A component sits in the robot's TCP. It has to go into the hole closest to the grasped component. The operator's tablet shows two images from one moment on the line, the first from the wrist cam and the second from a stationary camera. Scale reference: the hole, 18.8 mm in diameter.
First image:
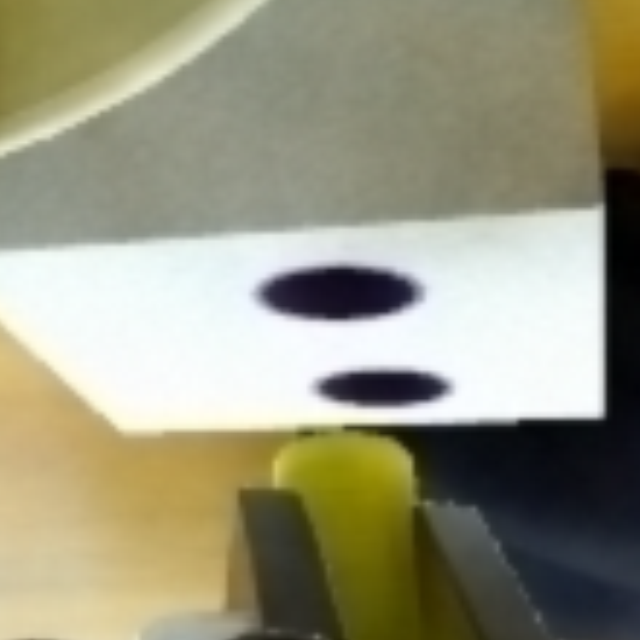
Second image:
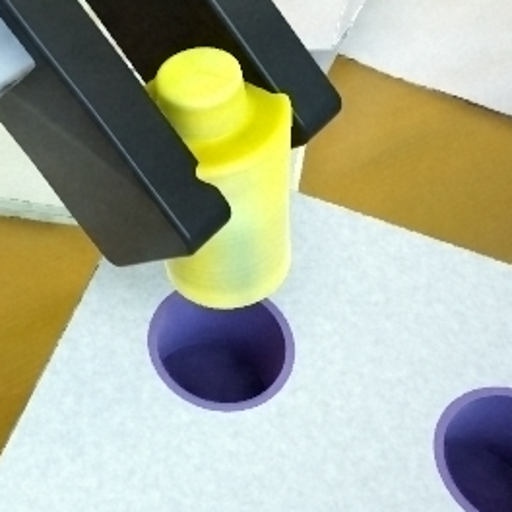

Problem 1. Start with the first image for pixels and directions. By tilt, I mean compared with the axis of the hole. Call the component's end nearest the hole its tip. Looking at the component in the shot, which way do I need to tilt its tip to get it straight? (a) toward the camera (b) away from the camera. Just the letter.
a

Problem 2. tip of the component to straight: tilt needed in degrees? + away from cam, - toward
-14°

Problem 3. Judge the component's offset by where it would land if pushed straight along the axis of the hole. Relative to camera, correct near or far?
Far
